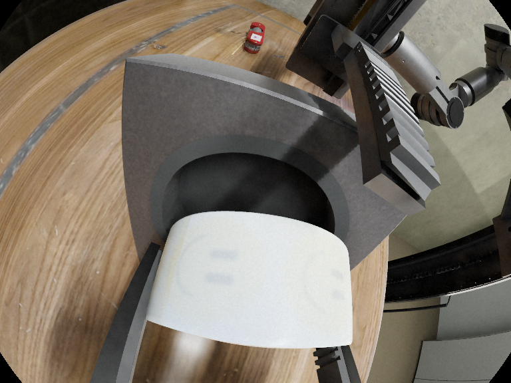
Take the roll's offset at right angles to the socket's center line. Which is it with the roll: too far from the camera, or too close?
Too far from the camera, 5 mm.
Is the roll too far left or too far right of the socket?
right
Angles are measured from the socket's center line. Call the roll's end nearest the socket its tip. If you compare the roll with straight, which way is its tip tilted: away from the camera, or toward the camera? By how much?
Toward the camera, 15 degrees
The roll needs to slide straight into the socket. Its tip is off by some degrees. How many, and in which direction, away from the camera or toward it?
15 degrees, toward the camera.
